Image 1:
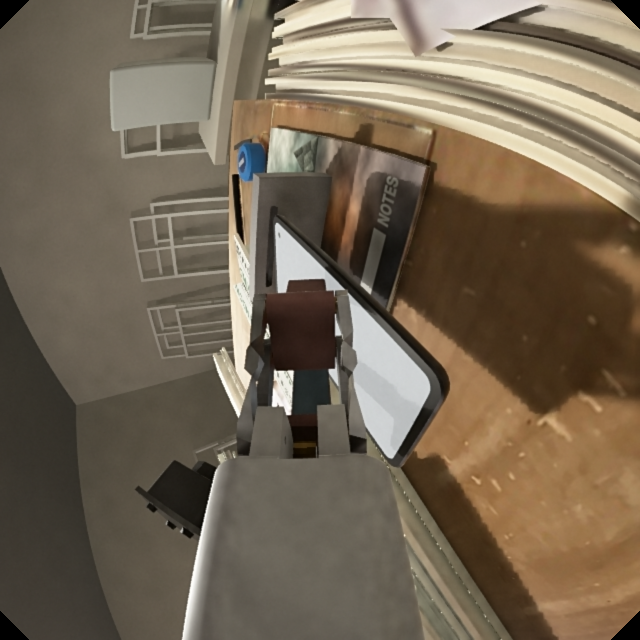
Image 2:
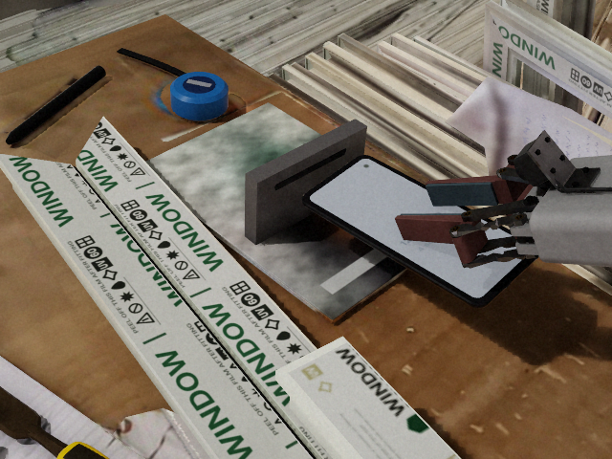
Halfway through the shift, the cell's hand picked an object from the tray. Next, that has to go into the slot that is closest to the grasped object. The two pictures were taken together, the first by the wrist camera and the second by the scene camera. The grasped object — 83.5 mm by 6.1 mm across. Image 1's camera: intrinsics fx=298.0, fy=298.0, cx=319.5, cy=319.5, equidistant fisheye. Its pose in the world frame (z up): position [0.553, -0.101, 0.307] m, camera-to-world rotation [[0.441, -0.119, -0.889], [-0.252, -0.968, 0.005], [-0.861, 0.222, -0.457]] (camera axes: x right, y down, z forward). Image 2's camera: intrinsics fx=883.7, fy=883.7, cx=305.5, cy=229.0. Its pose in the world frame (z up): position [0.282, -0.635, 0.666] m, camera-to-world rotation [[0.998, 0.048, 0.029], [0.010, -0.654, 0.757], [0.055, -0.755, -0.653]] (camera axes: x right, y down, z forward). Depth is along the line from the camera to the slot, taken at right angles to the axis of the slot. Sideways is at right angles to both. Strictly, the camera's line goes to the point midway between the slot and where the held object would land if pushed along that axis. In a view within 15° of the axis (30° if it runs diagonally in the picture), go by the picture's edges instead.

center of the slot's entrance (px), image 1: (270, 249)
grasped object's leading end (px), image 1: (277, 257)
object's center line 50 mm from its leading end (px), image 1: (301, 286)
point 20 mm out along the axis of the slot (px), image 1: (279, 259)
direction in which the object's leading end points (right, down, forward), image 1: [-0.45, -0.59, 0.67]
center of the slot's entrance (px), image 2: (311, 168)
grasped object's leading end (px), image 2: (331, 176)
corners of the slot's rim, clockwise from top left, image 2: (274, 184), (346, 147), (345, 154), (274, 191)
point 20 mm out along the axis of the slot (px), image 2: (327, 180)
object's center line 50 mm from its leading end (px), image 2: (376, 202)
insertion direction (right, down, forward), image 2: [-0.68, -0.51, 0.53]
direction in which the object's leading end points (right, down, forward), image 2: [-0.72, -0.45, 0.53]
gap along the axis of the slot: 20.7 mm
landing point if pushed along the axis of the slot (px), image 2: (314, 165)
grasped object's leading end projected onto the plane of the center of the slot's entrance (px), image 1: (268, 246)
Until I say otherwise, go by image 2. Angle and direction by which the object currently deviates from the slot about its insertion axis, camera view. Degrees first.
5° counterclockwise
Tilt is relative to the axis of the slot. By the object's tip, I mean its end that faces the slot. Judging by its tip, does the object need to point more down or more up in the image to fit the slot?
up
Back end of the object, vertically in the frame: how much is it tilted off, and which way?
4°, up
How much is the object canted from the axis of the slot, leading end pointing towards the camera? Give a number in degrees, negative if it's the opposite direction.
0
